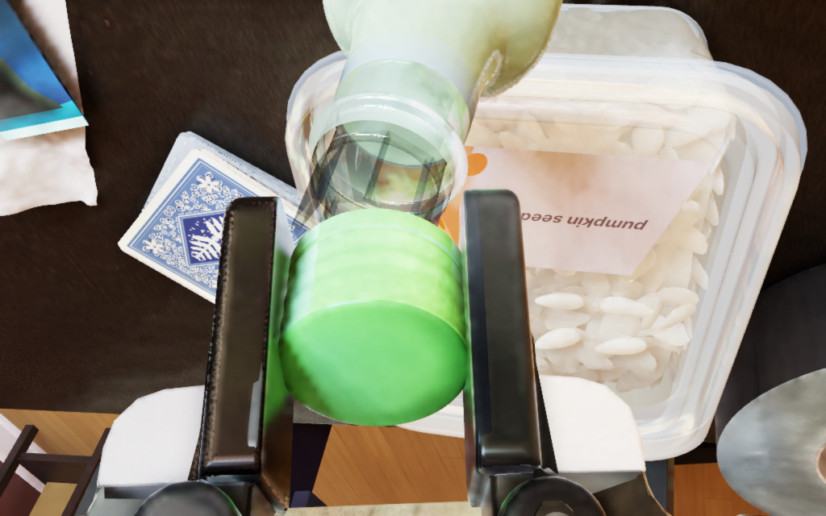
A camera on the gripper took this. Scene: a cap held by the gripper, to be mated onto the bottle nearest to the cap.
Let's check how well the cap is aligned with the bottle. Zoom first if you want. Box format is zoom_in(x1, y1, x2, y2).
zoom_in(230, 50, 570, 390)
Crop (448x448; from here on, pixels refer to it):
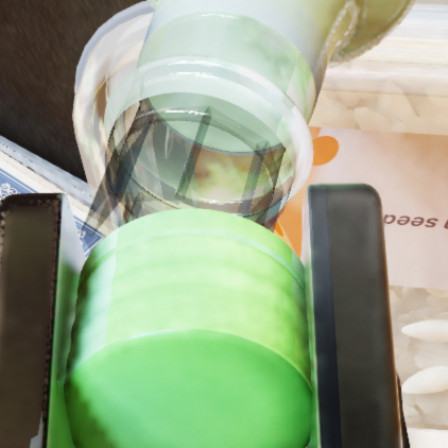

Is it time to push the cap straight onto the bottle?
No. Swing the cap's back end 9 degrees left and 10 degrees away from the camera, pivoting on its leading end. Shift the cap 3.8 mm left and 2.4 mm toward the camera. Then slide it straight on.
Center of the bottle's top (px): (172, 254)
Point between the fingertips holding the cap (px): (191, 239)
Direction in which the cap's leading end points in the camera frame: [0.00, -0.67, 0.74]
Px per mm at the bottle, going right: 9.1
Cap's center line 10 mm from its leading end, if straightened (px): (173, 369)
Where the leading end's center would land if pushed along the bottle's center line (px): (200, 277)
